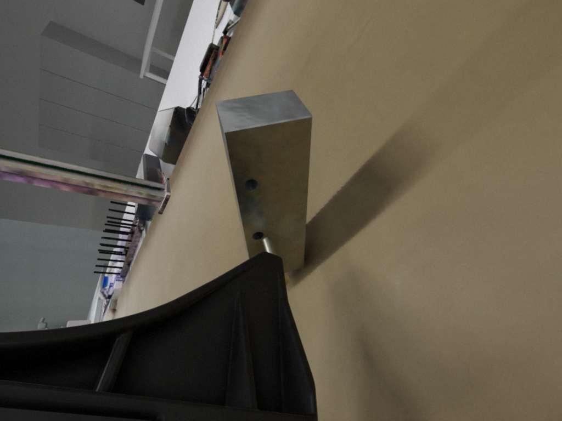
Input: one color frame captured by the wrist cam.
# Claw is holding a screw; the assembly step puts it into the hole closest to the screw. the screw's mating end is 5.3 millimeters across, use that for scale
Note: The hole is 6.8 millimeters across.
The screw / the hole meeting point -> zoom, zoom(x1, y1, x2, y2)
zoom(200, 190, 300, 290)
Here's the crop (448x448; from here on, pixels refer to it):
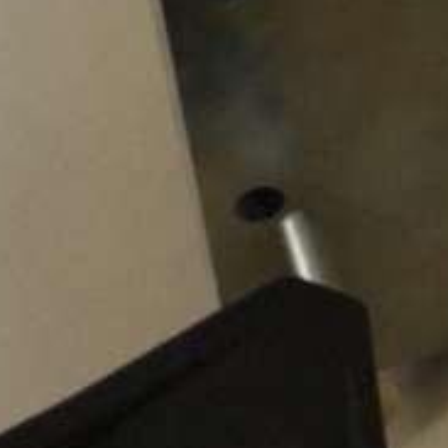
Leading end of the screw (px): (296, 218)
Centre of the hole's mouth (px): (259, 204)
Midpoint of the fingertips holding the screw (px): (303, 305)
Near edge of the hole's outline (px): (254, 189)
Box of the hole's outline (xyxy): [233, 187, 285, 221]
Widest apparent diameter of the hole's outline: 52 px
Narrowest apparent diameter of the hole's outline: 32 px
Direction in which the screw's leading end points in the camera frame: [-0.32, -0.79, 0.52]
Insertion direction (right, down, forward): [-0.28, -0.69, 0.66]
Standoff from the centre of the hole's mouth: 4 mm
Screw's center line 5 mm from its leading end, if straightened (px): (306, 248)
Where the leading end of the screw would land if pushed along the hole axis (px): (287, 192)
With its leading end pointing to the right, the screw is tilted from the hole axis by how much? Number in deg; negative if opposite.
-1
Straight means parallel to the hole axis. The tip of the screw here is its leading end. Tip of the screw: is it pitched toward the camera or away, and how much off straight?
Toward, 10°
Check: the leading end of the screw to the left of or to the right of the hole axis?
Right
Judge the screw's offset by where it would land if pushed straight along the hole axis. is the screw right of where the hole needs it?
yes
